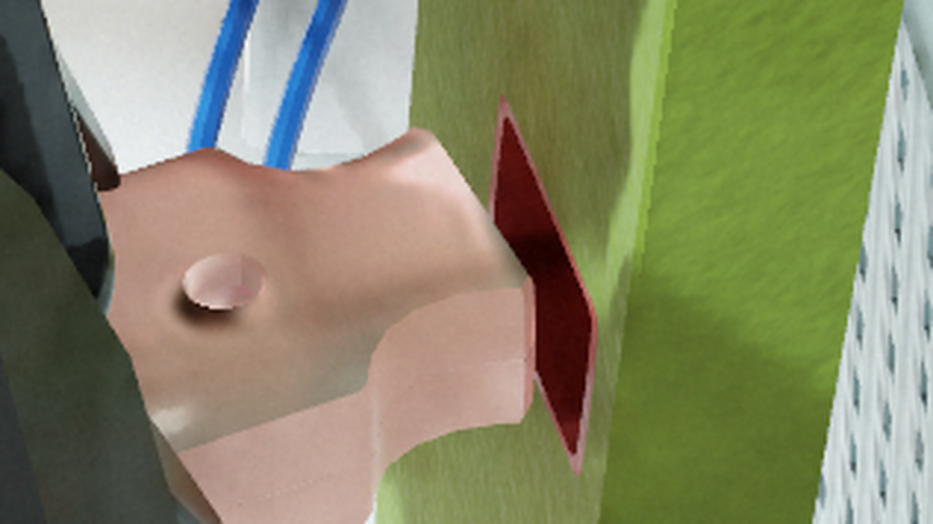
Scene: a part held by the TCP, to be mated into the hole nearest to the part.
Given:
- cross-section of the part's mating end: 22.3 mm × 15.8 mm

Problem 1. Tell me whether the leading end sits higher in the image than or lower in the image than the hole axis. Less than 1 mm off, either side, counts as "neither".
Higher

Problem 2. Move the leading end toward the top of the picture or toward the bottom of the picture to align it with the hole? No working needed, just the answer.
Down

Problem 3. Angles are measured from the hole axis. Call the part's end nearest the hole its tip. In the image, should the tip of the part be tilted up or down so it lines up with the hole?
down

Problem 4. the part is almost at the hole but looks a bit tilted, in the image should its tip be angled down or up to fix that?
its tip should be angled down.
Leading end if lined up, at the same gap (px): [495, 293]

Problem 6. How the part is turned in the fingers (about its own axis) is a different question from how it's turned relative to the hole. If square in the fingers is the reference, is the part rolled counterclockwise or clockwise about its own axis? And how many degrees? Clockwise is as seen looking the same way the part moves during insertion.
Counterclockwise, 8°
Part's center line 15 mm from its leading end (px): [311, 315]

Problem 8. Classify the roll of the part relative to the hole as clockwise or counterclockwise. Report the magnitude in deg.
Counterclockwise, 6°

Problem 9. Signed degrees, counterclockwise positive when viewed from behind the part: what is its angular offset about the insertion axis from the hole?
+6

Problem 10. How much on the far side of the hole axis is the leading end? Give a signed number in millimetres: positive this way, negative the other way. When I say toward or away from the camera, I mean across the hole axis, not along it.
2

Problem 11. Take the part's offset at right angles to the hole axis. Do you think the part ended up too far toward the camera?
No
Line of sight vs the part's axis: 71°

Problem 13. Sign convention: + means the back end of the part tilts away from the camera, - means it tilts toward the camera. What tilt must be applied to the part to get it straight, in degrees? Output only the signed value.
+5

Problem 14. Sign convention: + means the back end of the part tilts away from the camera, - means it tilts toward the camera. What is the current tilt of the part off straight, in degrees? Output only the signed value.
-5
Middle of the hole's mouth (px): [539, 285]
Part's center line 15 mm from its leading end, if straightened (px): [303, 300]
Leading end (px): [486, 269]
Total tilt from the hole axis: 7°
